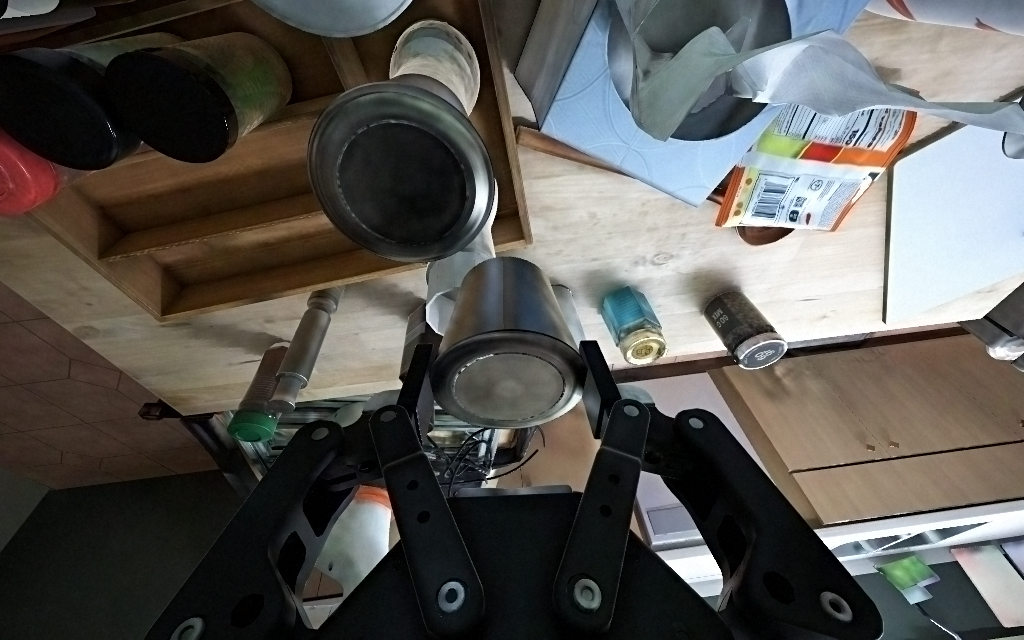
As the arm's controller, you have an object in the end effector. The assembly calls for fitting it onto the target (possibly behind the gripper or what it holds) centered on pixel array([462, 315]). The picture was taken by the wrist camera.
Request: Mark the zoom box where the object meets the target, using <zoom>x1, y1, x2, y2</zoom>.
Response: <zoom>320, 130, 650, 460</zoom>
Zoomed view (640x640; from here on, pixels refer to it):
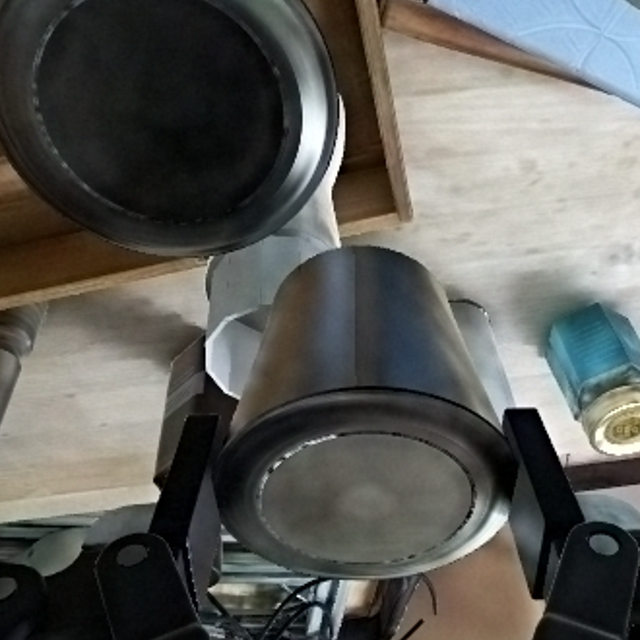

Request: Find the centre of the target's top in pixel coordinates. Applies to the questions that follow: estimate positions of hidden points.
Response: (277, 359)

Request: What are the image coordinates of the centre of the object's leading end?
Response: (360, 319)

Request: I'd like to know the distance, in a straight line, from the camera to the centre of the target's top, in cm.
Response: 21.3 cm

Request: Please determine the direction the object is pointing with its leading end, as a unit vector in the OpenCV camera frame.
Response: [-0.03, -0.68, 0.73]

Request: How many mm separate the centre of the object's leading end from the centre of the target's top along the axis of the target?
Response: 8.5 mm

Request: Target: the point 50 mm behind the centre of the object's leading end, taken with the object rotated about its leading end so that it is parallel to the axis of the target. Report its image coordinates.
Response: (378, 467)

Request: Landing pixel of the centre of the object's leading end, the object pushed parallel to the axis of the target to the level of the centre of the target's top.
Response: (357, 299)

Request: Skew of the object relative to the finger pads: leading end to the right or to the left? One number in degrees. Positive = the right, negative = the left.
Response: 0

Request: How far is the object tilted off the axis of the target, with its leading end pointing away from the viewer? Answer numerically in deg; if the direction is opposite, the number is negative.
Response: 1

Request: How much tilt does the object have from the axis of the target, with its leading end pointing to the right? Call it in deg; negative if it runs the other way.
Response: 4

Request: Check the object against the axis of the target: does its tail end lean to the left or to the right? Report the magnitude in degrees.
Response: Left, 4°

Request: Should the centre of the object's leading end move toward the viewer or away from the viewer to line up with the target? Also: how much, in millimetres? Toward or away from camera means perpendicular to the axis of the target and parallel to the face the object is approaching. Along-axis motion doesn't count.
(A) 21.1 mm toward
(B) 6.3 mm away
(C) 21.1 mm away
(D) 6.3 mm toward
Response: C
